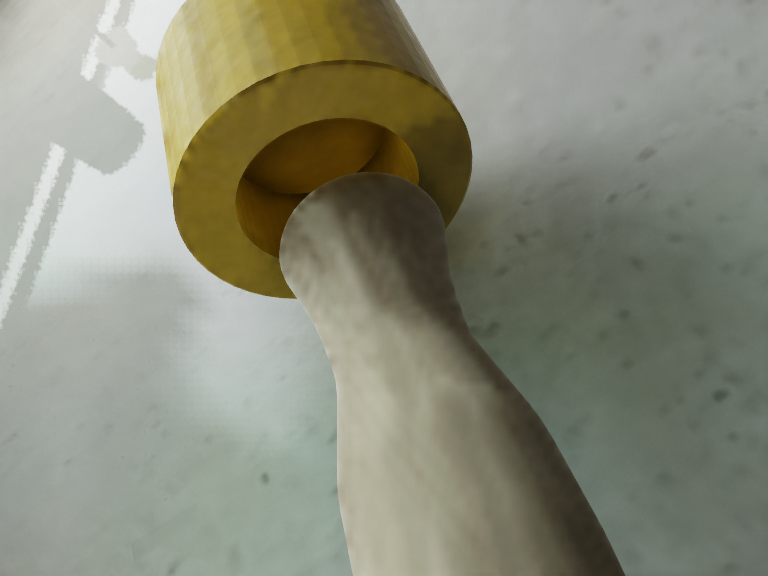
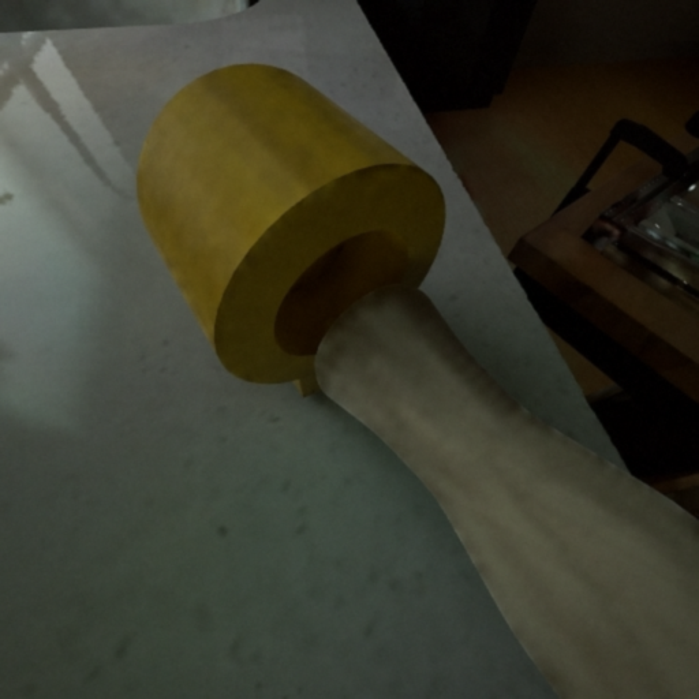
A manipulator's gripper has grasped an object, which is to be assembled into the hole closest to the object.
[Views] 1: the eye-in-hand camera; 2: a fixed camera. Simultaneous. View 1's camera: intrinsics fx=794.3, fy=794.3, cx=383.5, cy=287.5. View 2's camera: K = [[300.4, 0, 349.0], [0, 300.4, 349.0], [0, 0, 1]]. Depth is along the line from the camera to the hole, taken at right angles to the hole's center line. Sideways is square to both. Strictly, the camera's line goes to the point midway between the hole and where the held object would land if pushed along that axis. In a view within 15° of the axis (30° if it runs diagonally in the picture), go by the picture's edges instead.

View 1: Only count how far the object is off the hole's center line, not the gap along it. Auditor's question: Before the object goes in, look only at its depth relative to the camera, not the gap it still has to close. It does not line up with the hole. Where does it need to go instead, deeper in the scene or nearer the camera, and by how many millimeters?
Nearer the camera, 6.6 mm
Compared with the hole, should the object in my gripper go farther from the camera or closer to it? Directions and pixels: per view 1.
It should go closer to the camera.
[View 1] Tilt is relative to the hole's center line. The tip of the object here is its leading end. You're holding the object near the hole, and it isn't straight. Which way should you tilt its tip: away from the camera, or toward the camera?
toward
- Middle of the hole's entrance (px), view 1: x=329, y=196
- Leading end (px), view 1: x=357, y=231
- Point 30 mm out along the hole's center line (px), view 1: x=361, y=290
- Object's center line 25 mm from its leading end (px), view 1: x=384, y=304
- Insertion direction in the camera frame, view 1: [-0.26, -0.72, 0.64]
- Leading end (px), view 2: x=362, y=332
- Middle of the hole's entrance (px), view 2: x=346, y=302
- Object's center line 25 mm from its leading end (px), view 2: x=425, y=397
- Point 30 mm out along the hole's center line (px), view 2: x=419, y=387
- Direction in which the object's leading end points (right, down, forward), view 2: [-0.60, -0.67, 0.43]
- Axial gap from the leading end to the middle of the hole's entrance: 7.1 mm
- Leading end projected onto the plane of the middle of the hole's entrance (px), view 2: x=348, y=315
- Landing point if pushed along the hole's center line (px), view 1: x=350, y=211
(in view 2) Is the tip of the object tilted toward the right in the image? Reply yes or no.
no
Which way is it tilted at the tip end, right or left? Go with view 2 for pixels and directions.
left
